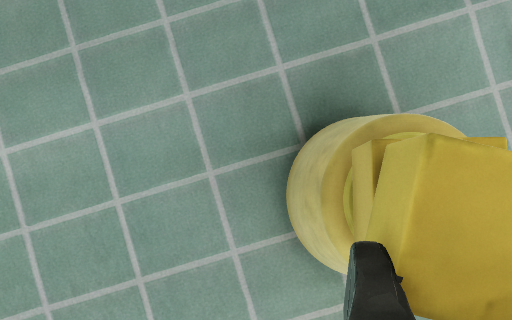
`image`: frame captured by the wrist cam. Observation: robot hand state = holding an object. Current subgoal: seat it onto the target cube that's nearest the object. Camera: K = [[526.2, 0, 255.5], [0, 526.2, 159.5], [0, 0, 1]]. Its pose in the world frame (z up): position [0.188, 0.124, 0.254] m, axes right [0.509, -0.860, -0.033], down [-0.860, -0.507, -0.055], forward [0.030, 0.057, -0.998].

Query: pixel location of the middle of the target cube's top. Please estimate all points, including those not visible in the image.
[441, 204]
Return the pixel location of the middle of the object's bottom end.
[438, 225]
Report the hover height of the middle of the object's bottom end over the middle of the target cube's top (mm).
1.6 mm
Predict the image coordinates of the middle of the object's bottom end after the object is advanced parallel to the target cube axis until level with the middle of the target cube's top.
[436, 224]
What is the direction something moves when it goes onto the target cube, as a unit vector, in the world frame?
[0.00, 0.00, -1.00]
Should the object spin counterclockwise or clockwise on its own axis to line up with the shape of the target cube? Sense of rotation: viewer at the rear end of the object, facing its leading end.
counterclockwise
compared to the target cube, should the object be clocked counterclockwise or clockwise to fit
counterclockwise
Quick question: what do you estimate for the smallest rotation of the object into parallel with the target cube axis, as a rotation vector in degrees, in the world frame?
[-2, 0, 0]
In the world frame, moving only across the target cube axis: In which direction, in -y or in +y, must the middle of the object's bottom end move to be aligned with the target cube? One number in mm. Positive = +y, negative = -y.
1.5
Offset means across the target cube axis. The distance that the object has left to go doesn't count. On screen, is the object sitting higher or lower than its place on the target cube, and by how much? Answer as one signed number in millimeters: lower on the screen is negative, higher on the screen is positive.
-5.5 mm
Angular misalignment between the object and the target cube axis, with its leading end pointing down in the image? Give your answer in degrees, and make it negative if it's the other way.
-1
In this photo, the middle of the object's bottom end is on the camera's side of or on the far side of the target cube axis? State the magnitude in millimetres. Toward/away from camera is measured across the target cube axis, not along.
camera's side, 0.6 mm
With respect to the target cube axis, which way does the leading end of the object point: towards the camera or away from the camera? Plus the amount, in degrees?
towards, 1°
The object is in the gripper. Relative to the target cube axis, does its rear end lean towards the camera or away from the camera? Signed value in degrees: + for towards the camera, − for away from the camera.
-1
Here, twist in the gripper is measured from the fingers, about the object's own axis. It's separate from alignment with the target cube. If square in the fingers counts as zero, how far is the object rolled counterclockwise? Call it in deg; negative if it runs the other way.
-12
